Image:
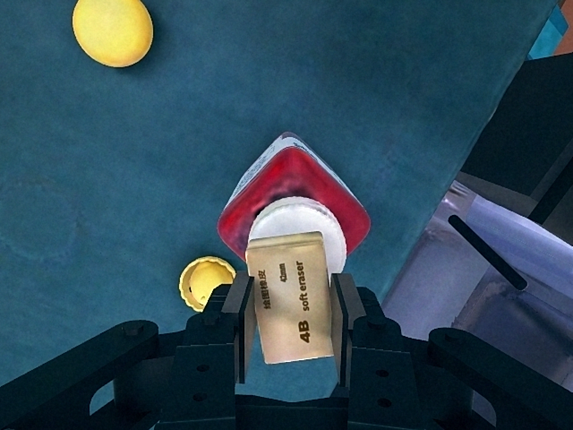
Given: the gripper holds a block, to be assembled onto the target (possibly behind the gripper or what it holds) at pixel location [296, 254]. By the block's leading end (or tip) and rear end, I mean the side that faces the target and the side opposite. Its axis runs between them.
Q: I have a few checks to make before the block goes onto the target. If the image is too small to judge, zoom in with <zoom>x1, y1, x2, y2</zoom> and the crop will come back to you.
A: <zoom>150, 180, 380, 410</zoom>
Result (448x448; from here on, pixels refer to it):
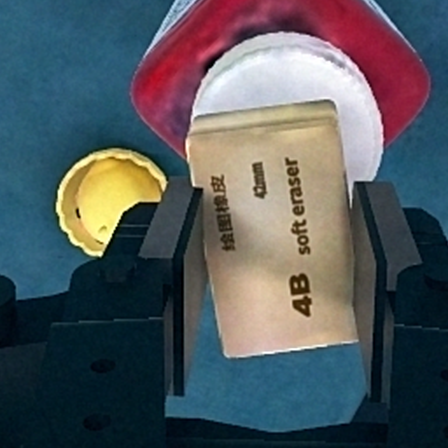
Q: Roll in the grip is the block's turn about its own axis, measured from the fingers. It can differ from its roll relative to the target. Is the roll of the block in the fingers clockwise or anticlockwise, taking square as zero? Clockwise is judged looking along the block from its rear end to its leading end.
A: anticlockwise
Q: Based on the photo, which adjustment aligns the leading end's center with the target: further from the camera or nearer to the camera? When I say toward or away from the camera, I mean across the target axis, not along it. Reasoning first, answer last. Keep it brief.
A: Leading end at [279, 214], target at [286, 145]
Gap along the axis ≈ 12.8 mm
Pushed straight on, it lands at [277, 189]
Its miss has a component of 43.8 px further from the camera
Scale that way ≈ 4.64 px/mm
Offset = 43.8 / 4.64 = 9.4 mm
So: nearer
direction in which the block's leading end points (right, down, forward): [0.02, -0.24, 0.97]
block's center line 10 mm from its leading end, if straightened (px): [280, 237]
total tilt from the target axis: 2 degrees
